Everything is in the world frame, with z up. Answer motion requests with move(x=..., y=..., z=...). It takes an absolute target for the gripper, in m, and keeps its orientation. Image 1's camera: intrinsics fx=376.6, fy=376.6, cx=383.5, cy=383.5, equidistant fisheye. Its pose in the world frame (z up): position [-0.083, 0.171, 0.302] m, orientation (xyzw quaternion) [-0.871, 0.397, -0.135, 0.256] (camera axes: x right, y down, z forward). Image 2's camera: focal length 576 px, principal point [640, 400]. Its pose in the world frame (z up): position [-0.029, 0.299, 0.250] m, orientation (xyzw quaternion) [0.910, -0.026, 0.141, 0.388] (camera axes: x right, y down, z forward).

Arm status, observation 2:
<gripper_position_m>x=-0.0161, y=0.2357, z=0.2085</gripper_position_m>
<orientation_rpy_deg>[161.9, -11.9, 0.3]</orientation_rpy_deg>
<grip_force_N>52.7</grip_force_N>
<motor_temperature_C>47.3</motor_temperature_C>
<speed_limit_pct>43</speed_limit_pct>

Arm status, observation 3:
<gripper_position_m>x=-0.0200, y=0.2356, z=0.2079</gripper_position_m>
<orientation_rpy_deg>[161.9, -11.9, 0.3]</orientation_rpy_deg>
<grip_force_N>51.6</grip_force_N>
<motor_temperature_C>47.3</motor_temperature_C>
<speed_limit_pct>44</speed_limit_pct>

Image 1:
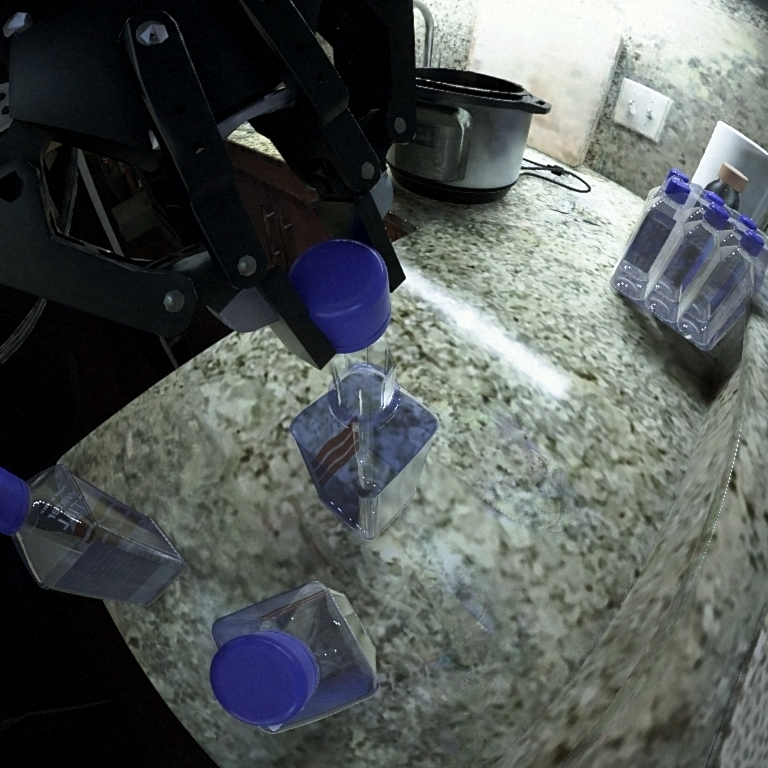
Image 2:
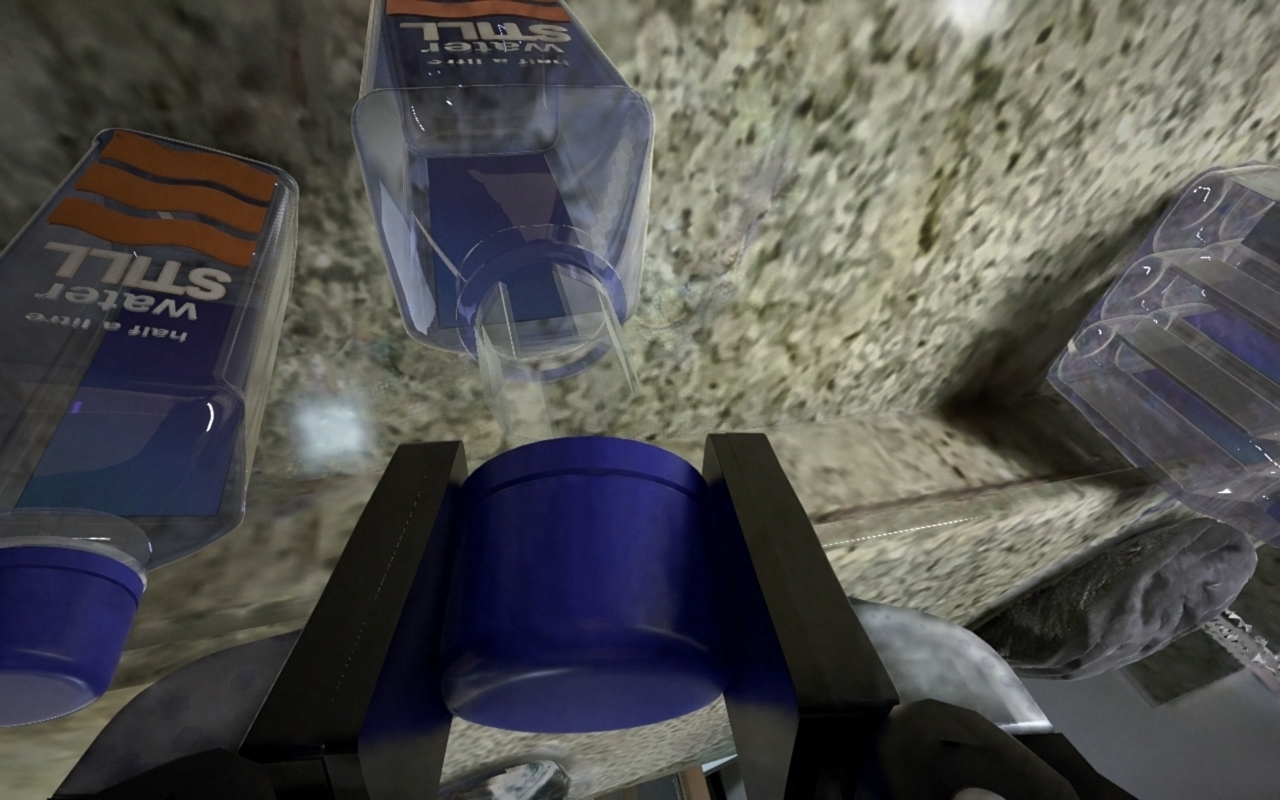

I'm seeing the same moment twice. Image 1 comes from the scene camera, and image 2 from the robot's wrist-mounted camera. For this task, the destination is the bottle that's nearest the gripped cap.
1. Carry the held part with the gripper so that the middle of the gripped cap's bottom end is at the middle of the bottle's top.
move(x=-0.0175, y=0.2299, z=0.1819)
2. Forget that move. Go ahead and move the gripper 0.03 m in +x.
move(x=0.0100, y=0.2356, z=0.2079)
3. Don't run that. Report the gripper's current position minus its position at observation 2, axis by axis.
x=-0.0039, y=-0.0001, z=-0.0006
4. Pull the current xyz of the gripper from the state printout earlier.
x=-0.0200, y=0.2356, z=0.2079
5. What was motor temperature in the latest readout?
47.3 C
